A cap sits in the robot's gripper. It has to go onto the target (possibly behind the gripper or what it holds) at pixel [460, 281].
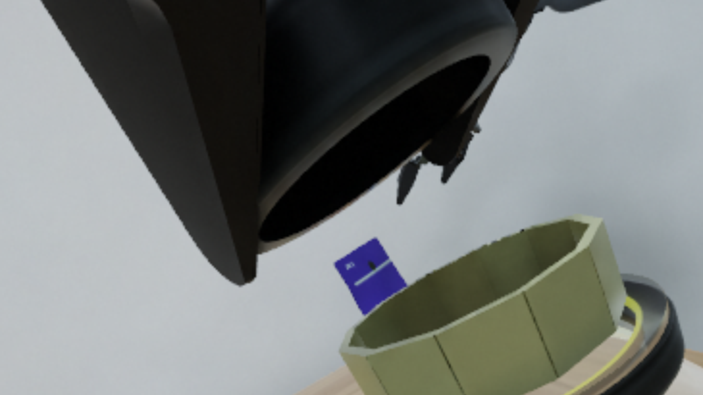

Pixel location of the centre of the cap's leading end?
x=372, y=159
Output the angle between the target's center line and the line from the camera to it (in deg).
78°
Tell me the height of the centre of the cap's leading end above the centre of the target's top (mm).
17.2 mm
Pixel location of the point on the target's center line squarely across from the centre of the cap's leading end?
x=397, y=142
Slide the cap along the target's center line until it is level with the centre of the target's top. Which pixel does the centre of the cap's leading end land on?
x=434, y=287
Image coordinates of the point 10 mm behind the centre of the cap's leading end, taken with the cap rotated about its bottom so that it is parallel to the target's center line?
x=329, y=71
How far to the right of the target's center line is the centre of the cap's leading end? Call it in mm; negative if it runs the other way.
-3.5
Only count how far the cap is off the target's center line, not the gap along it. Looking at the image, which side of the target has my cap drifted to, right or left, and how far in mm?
Left, 3.5 mm
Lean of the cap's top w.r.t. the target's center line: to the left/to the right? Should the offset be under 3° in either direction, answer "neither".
left
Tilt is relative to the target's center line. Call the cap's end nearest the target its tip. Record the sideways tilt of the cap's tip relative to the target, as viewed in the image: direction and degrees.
Right, 8°
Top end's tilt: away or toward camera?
away
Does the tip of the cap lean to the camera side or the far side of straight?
It leans to the camera side, by 6°.
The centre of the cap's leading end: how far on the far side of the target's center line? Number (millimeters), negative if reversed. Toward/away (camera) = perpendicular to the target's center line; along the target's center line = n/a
4.6
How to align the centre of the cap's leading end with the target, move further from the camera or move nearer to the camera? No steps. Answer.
nearer
